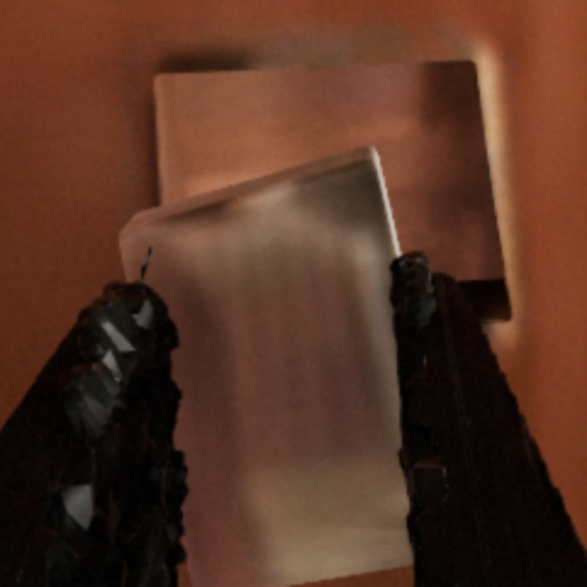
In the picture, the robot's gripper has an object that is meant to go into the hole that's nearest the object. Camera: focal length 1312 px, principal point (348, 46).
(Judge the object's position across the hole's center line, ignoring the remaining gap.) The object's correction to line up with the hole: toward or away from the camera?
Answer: Toward
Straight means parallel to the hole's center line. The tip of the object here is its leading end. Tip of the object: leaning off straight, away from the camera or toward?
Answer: Away
